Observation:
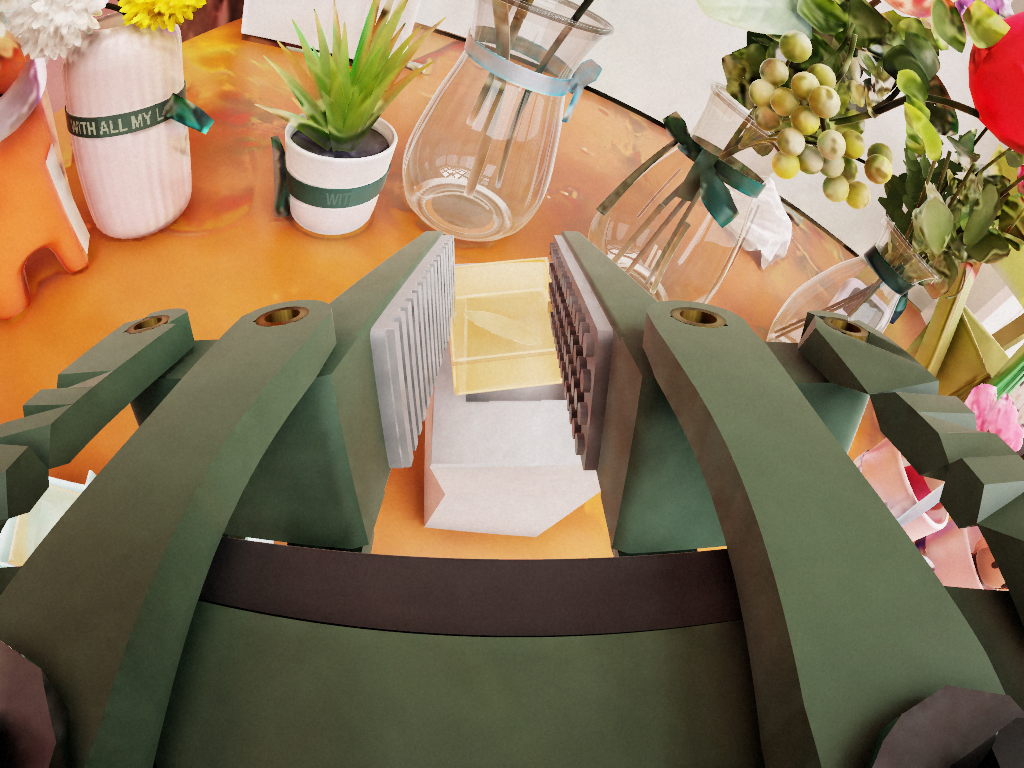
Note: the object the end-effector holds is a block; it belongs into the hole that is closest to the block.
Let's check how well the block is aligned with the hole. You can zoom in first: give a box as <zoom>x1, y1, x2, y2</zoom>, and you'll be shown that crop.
<zoom>340, 180, 640, 480</zoom>
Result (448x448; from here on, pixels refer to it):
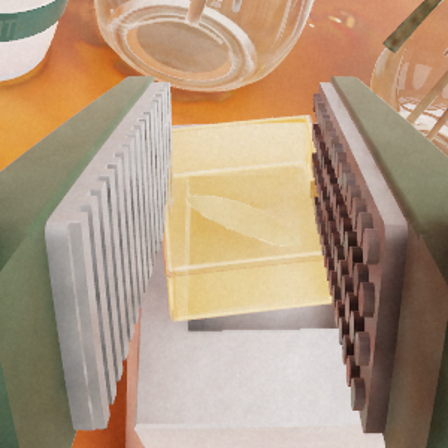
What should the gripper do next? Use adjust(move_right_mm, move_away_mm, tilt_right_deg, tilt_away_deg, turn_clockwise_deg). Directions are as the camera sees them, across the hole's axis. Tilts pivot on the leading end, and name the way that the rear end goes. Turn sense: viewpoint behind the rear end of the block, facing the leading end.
adjust(4.5, -1.4, 0, -1, 6)
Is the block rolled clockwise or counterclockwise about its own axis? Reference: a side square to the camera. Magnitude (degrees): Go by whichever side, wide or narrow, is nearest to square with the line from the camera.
counterclockwise, 6 deg
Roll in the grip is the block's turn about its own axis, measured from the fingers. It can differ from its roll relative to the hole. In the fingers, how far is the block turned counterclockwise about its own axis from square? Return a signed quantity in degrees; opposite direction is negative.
8
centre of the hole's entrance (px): (268, 247)
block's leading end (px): (244, 236)
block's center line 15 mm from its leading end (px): (243, 188)
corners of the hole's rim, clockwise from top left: (187, 176), (344, 174), (359, 327), (182, 331)
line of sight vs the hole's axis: 31 deg
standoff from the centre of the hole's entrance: 1 mm
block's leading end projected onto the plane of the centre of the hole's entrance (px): (244, 240)
